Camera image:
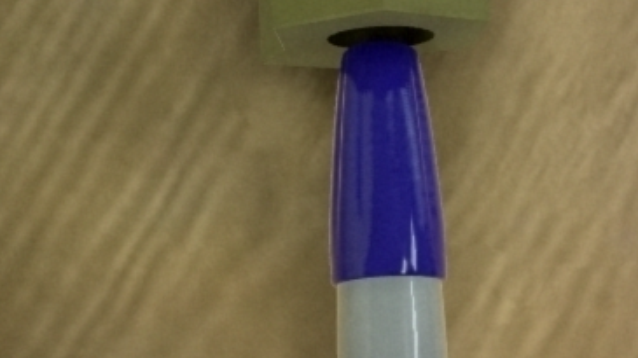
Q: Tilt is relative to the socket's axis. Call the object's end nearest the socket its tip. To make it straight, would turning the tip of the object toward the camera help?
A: Yes
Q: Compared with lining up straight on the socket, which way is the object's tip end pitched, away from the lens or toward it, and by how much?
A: Away from the lens, 12.1°
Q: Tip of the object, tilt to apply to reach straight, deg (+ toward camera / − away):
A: 12.1°
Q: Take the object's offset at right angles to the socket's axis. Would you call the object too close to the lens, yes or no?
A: No
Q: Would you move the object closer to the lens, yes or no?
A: Yes
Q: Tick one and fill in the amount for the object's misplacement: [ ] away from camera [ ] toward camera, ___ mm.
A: Away from camera, 4.2 mm
